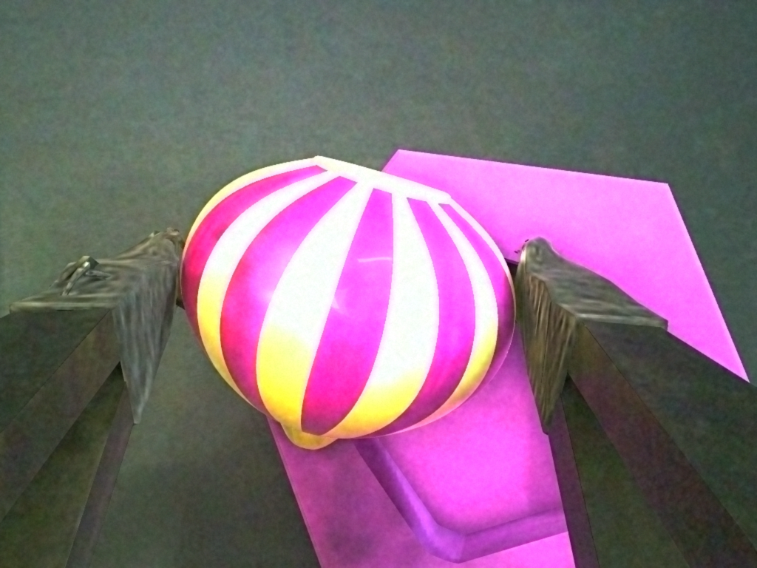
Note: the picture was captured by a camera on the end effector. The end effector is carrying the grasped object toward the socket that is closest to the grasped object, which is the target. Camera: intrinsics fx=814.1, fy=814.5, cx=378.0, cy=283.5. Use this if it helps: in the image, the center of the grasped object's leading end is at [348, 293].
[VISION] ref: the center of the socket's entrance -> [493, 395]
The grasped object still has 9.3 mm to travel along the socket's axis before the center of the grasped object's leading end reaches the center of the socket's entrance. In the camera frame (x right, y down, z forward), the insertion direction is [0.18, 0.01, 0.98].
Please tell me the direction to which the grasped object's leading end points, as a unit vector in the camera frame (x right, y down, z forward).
[-0.03, -0.27, 0.96]

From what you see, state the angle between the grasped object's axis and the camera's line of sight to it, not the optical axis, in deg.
17

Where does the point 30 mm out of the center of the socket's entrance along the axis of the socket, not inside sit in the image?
[484, 421]

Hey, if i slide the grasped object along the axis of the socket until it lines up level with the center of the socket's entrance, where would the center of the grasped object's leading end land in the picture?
[359, 293]

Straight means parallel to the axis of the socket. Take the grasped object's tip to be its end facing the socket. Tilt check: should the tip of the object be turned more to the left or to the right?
right

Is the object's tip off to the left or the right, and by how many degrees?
The left, 12°

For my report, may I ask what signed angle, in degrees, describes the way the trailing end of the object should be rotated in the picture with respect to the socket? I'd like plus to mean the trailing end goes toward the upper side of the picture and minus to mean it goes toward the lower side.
+17°

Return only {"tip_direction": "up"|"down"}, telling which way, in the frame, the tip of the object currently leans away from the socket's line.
{"tip_direction": "up"}

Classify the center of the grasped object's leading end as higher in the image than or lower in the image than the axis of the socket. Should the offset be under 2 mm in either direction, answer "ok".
Higher

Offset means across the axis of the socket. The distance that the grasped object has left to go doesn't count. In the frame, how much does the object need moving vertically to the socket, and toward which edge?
18.2 mm, toward the bottom edge

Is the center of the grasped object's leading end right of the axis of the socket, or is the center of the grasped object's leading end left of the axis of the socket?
Left
